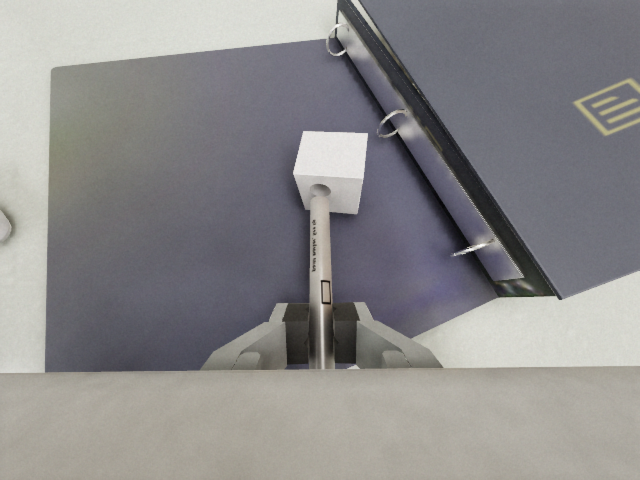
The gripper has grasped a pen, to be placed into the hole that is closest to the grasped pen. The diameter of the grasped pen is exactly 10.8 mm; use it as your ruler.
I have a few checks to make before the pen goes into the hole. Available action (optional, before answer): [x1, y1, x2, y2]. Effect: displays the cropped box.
[270, 170, 370, 270]
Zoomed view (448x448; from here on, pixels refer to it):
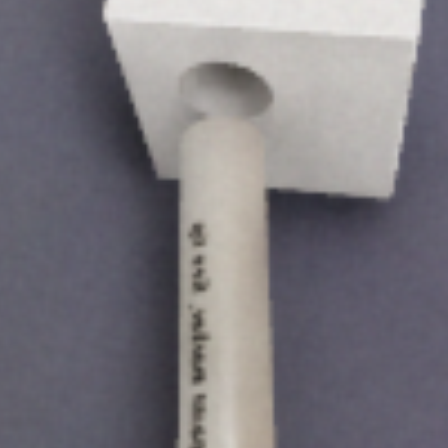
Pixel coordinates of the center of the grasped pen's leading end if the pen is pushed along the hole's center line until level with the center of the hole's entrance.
[228, 101]
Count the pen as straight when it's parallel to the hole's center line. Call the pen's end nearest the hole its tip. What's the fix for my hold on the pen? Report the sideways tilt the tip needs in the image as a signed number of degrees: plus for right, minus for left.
9°
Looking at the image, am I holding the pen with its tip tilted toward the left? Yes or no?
Yes
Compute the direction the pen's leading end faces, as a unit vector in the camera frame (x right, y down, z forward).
[-0.01, -0.90, 0.44]
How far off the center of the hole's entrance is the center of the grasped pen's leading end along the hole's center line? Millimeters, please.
6 mm
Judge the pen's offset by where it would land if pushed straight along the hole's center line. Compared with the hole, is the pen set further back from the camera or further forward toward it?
Further back
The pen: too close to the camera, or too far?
Too far
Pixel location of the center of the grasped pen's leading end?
[222, 137]
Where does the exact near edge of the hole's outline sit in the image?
[230, 63]
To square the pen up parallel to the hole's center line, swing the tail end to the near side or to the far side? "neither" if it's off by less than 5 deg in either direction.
far side
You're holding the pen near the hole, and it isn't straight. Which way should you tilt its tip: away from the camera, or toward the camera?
toward
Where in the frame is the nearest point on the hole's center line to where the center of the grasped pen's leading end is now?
[218, 128]
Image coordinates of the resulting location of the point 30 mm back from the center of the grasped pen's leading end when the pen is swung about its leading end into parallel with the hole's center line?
[183, 352]
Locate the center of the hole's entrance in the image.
[225, 91]
